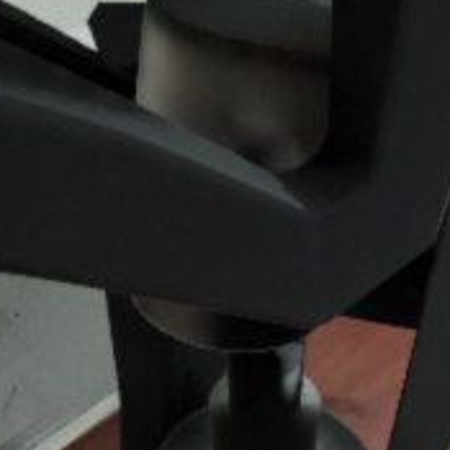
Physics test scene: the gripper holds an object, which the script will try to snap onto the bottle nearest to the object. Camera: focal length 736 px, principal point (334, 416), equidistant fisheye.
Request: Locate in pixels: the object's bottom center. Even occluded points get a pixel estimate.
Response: (230, 281)

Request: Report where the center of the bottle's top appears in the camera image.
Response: (265, 334)

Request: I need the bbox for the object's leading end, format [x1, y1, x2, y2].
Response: [125, 222, 332, 355]

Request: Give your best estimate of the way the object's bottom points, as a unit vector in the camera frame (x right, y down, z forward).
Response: [-0.21, 0.65, 0.73]

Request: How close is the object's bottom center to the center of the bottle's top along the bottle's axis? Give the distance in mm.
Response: 10.5 mm

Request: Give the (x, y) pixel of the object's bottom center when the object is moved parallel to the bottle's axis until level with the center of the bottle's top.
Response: (233, 355)

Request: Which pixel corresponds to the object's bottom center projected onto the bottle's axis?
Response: (266, 260)

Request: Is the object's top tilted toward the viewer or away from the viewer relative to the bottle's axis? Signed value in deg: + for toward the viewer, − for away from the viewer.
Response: -1.5

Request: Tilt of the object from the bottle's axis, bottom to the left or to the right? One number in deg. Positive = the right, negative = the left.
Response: -8.6

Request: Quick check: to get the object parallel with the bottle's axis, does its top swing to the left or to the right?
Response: left

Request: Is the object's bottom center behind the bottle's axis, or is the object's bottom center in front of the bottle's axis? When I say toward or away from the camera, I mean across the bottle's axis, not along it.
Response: in front

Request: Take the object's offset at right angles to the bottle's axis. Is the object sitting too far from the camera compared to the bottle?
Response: No
